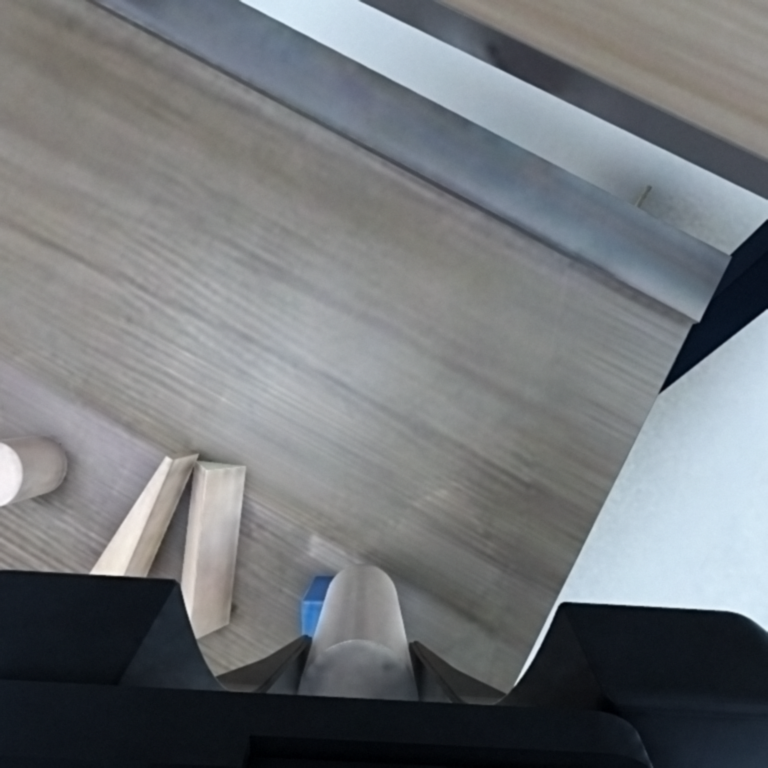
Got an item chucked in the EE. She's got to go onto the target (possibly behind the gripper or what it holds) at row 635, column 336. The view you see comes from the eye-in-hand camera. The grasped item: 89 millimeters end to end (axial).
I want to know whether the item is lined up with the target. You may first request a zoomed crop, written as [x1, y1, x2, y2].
[120, 408, 480, 768]
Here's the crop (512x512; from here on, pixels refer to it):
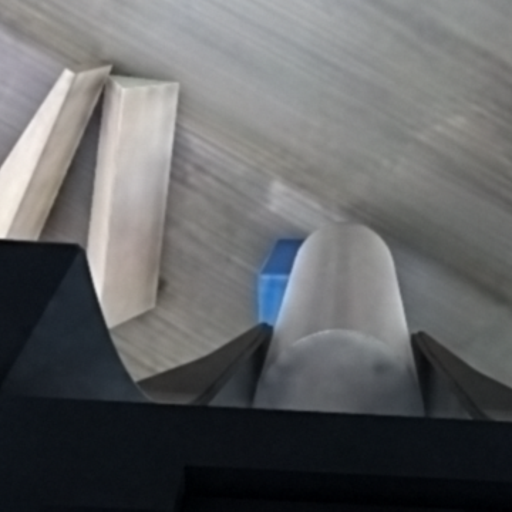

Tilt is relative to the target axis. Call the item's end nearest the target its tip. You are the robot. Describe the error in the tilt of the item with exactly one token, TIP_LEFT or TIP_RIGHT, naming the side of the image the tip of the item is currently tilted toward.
TIP_LEFT

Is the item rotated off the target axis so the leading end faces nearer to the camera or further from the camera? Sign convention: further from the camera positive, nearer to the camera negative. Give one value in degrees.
+8

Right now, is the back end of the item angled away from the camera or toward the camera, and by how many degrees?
Toward the camera, 8 degrees

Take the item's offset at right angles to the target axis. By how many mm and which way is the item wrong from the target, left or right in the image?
6.6 mm right

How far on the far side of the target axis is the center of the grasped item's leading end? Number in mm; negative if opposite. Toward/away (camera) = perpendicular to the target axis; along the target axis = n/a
-18.8

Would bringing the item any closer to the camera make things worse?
Yes

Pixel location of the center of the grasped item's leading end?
[343, 273]

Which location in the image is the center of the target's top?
[307, 323]

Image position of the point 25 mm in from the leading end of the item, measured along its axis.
[342, 301]

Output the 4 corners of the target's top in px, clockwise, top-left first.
[257, 273], [356, 274], [357, 374], [257, 372]

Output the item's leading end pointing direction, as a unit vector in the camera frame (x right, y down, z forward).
[-0.03, 0.14, 0.99]

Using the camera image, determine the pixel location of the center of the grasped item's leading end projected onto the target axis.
[305, 331]

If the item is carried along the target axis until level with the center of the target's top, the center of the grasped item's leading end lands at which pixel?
[345, 267]

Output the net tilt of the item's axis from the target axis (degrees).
8
